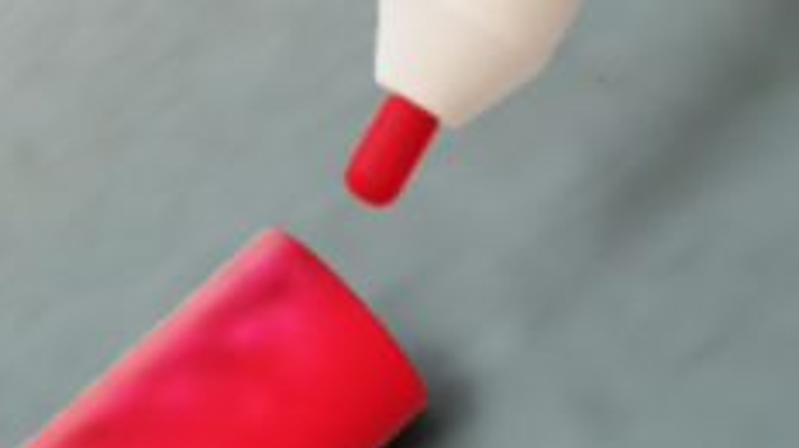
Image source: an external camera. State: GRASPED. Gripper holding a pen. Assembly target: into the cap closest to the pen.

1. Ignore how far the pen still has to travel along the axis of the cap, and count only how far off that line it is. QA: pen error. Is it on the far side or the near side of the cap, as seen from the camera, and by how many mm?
Near side, 4.1 mm
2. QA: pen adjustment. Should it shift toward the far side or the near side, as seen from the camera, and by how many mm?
Far side, 4.1 mm
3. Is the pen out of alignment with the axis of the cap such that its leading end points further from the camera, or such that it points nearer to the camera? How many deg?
further, 11°
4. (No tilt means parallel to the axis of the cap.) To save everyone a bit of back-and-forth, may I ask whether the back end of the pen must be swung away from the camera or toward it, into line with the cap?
Away
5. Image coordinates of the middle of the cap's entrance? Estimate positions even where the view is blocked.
[348, 315]
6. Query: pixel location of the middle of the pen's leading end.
[361, 200]
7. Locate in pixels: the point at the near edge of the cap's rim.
[362, 304]
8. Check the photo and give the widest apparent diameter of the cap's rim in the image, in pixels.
208 px
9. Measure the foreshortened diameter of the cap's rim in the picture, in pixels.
33 px
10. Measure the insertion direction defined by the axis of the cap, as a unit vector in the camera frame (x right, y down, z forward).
[-0.72, 0.68, -0.10]
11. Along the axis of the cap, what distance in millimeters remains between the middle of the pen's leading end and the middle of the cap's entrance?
5.0 mm
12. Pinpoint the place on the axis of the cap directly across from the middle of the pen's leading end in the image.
[403, 265]
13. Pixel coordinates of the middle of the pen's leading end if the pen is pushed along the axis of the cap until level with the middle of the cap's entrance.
[305, 251]
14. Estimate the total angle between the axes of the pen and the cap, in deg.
21°
